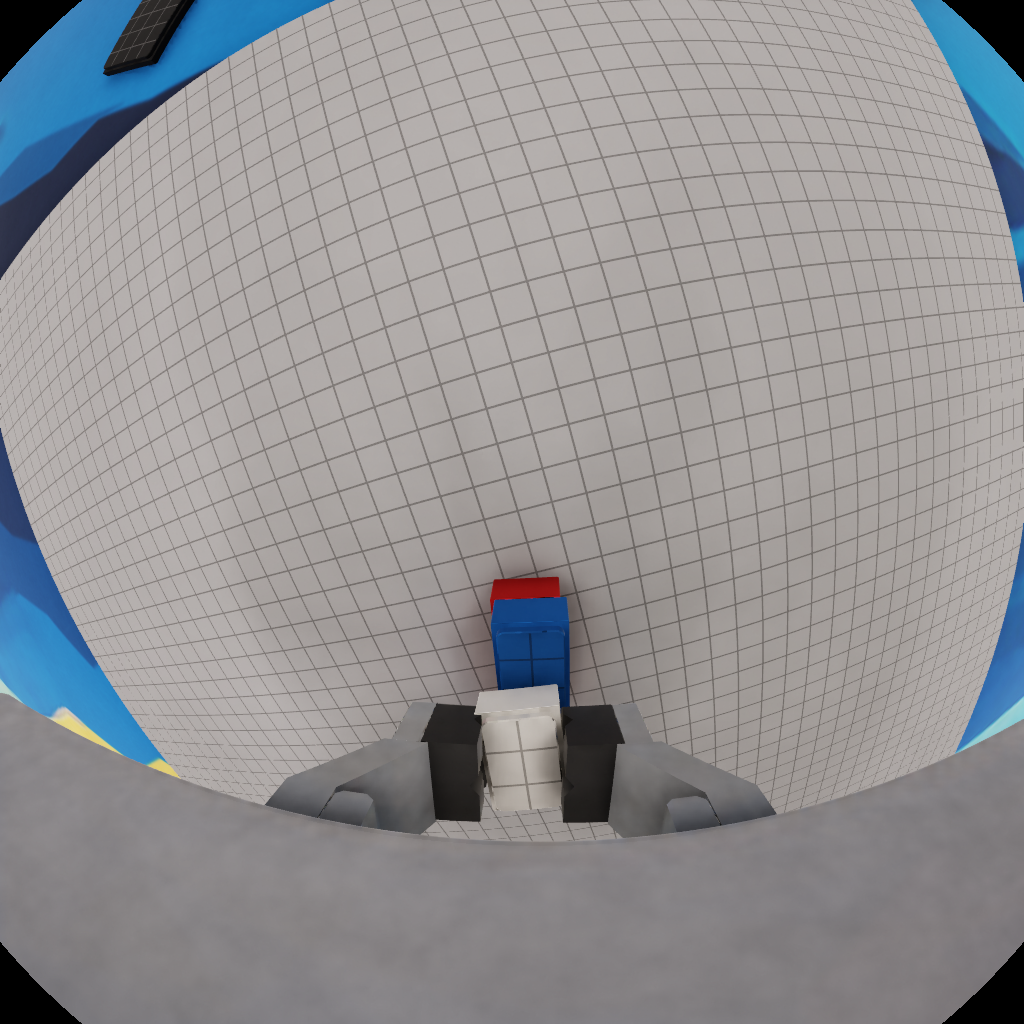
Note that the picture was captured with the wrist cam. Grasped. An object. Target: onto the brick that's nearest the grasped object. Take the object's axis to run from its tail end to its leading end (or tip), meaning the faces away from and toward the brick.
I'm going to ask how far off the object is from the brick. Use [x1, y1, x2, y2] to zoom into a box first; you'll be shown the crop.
[450, 570, 710, 830]
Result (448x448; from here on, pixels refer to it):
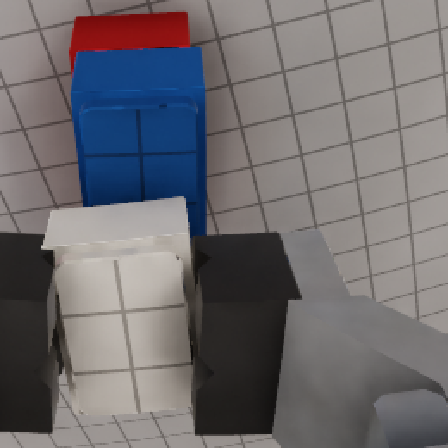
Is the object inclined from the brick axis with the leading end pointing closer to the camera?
No
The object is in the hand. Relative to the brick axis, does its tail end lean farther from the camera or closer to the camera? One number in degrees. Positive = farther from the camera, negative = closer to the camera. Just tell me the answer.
-16
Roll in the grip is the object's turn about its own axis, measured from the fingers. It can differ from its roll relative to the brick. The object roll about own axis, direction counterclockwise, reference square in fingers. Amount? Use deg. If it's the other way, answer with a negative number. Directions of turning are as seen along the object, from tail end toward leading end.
8
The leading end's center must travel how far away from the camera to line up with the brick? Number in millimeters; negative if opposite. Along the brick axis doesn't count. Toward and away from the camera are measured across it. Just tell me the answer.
0
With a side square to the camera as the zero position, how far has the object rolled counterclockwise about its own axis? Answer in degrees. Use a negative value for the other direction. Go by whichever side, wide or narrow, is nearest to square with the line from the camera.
9
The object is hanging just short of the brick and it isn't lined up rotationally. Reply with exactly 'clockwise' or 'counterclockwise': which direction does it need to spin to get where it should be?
clockwise
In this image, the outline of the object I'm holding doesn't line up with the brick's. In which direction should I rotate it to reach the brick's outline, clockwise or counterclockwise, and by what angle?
Clockwise, 4°.
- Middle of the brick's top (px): [146, 250]
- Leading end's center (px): [129, 289]
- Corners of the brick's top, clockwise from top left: [76, 108], [198, 104], [200, 355], [105, 357]
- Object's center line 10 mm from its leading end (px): [128, 333]
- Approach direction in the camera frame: [0.05, -0.33, 0.94]
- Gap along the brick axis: 7 mm
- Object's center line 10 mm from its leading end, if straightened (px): [127, 351]
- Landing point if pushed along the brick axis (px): [131, 248]
